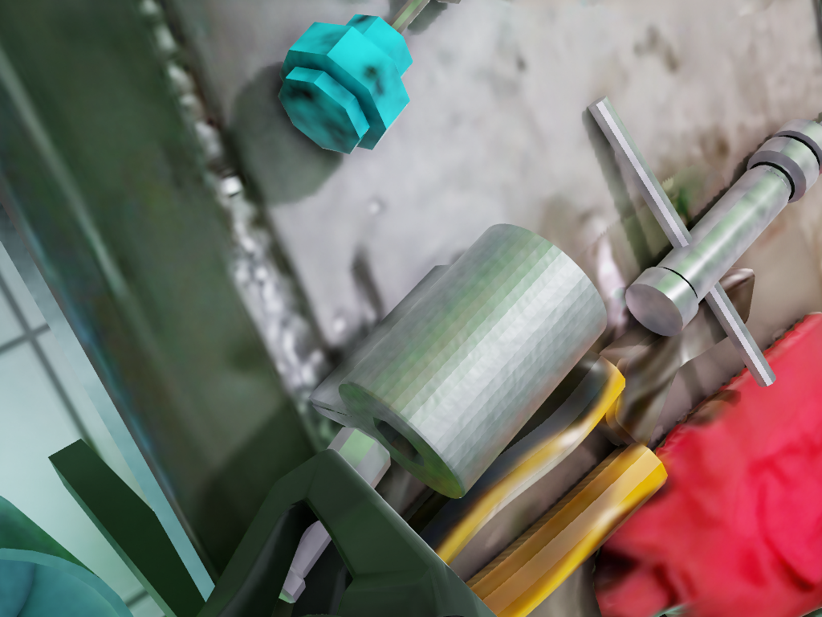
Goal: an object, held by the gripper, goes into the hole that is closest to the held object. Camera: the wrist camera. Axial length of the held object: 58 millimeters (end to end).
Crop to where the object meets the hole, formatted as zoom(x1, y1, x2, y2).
zoom(250, 300, 520, 570)
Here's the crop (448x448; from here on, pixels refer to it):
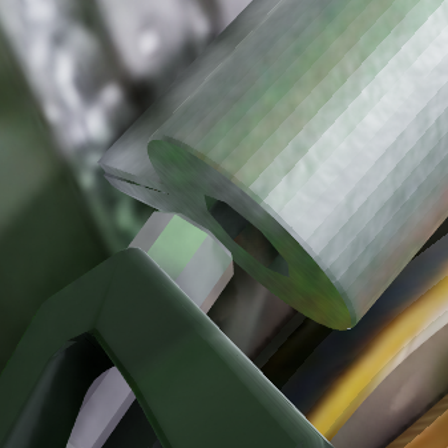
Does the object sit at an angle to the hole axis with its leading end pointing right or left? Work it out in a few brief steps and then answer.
Leading end at (197, 238)
20 mm back along its center line: (100, 374)
If it were straight, that would be at (83, 363)
The difference has a component of 20.2 px right
At about 8.6 px/mm, that's 20.2 / 8.6 = 2.3 mm
Its rear end leans asin(2.3 / 20) = 7° that way, so its leading end points left
Answer: left
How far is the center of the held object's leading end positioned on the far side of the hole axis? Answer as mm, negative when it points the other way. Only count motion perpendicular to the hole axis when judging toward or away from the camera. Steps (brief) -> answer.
Leading end at (197, 238), hole at (246, 236)
Gap along the axis ≈ 5.3 mm
Pushed straight in, it lands at (226, 206)
Its miss has a component of 7.4 px closer to the camera
Scale that way ≈ 1.76 px/mm
Offset = 7.4 / 1.76 = 4.2 mm
Answer: -4.2
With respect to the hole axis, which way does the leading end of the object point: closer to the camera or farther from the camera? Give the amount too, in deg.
farther, 6°
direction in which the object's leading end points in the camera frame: [0.54, -0.72, 0.43]
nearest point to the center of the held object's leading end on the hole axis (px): (218, 267)
